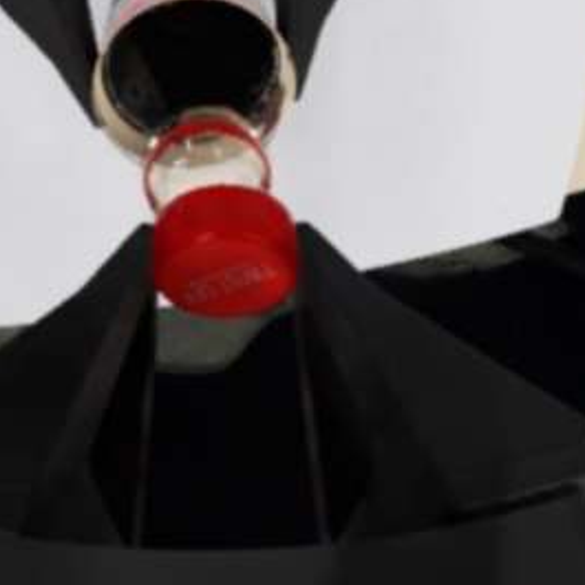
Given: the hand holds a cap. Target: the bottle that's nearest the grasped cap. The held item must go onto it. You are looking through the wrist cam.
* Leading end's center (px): [224, 233]
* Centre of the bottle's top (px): [212, 215]
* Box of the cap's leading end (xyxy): [153, 182, 295, 276]
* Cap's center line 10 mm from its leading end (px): [225, 271]
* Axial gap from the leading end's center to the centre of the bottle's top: 7 mm
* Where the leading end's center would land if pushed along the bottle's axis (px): [221, 214]
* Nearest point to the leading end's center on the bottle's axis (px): [215, 235]
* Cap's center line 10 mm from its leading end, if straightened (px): [230, 266]
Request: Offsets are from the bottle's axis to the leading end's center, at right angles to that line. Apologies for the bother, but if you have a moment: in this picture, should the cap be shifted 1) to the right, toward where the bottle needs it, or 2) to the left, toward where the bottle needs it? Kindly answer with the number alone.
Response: 2
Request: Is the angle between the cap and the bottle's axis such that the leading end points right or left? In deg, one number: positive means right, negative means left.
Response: 6
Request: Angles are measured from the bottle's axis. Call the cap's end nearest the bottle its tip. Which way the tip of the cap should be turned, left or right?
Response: It should be turned to the left.
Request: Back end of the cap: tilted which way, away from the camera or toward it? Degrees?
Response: Away from the camera, 7°
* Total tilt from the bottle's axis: 10 degrees
